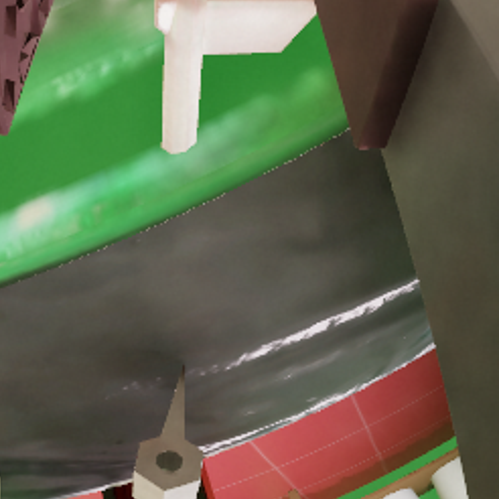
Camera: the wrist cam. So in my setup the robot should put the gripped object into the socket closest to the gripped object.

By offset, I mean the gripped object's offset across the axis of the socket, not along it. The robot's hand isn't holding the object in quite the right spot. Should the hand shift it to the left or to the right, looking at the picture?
It should shift it to the right.
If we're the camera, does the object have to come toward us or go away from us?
toward us
